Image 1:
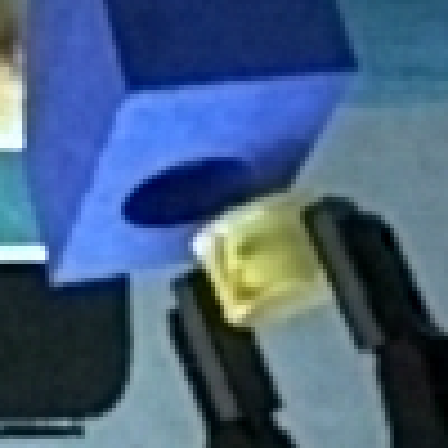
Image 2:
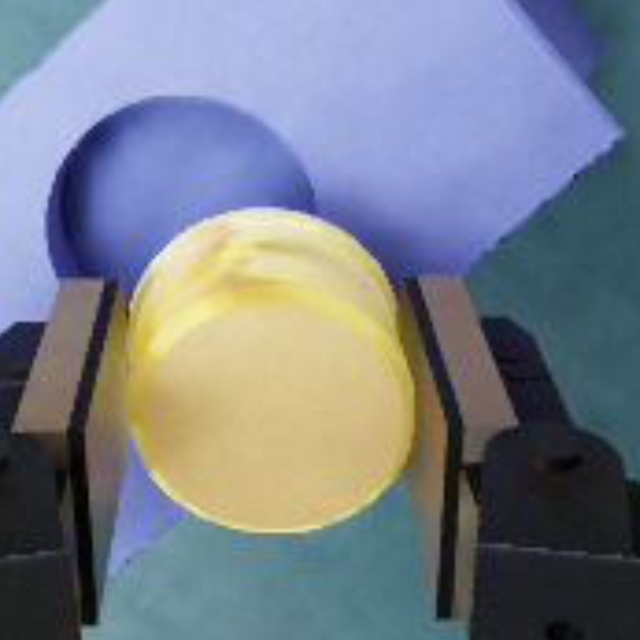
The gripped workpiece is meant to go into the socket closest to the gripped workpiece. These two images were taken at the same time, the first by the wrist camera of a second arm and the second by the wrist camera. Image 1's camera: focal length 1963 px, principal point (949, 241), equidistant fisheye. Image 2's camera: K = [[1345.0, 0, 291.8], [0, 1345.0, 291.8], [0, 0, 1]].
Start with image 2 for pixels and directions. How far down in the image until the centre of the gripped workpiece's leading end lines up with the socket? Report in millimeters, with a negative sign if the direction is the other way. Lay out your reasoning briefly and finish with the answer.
Leading end at (264, 331), socket at (182, 229)
Gap along the axis ≈ 9.1 mm
Pushed straight in, it lands at (263, 312)
Its miss has a component of 83.5 px down in the image
Scale that way ≈ 7.57 px/mm
Offset = 83.5 / 7.57 = 11.0 mm
So: -11.0
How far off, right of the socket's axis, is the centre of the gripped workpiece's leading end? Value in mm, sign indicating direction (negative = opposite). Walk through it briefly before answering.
Leading end at (264, 331), socket at (182, 229)
Gap along the axis ≈ 9.1 mm
Pushed straight in, it lands at (263, 312)
Its miss has a component of 79.5 px right
Scale that way ≈ 7.78 px/mm
Offset = 79.5 / 7.78 = 10.2 mm
So: 10.2
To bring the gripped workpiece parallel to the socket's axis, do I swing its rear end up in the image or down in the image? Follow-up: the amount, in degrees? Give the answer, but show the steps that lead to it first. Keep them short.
Leading end at (264, 331)
20 mm back along its center line: (268, 409)
If it were straight, that would be at (266, 381)
The difference has a component of 27.9 px down in the image
At about 8.71 px/mm, that's 27.9 / 8.71 = 3.2 mm
Its rear end leans asin(3.2 / 20) = 9° that way, so its leading end points up in the image
So: 9° up
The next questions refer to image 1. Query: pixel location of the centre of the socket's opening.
(188, 193)
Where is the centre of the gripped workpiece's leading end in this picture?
(256, 218)
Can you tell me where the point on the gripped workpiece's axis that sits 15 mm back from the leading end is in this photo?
(278, 274)
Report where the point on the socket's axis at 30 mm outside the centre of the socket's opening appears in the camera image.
(222, 305)
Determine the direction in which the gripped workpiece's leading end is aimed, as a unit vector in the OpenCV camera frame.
[-0.43, -0.89, 0.12]
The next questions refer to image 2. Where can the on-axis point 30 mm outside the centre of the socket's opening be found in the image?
(169, 286)
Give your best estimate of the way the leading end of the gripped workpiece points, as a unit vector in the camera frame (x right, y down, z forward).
[-0.04, -0.40, 0.92]
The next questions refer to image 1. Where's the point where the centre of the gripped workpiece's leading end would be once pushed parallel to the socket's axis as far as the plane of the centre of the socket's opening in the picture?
(246, 185)
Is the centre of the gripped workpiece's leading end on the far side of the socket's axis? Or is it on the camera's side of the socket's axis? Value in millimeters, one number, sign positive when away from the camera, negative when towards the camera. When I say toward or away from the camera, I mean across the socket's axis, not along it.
5.6
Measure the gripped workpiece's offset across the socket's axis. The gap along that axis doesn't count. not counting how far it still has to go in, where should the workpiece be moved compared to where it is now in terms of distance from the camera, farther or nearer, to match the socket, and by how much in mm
nearer, 5.6 mm
